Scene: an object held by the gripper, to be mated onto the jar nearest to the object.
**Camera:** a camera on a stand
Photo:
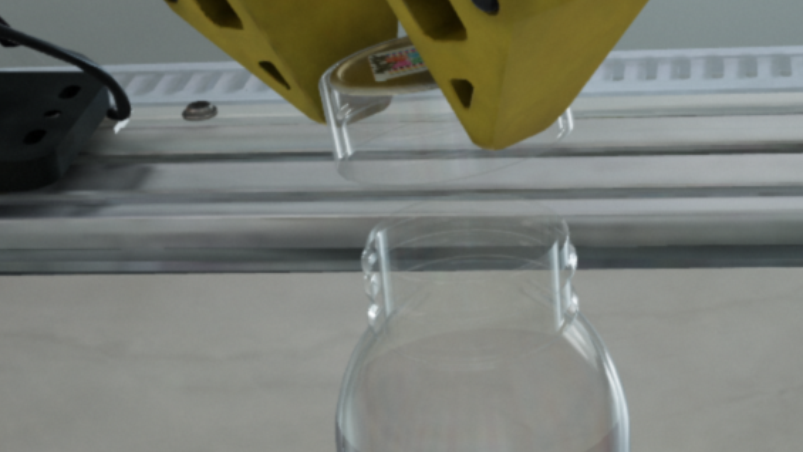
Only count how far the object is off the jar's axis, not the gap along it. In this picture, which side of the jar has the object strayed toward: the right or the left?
It has strayed toward the left.
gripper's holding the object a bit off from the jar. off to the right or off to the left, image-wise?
to the left
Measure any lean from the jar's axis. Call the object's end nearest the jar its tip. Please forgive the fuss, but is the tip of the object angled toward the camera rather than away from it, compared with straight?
Yes
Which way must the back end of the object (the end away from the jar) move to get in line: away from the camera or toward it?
Toward it
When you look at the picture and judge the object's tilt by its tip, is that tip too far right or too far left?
The tip is too far right.
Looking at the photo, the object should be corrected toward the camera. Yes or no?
Yes
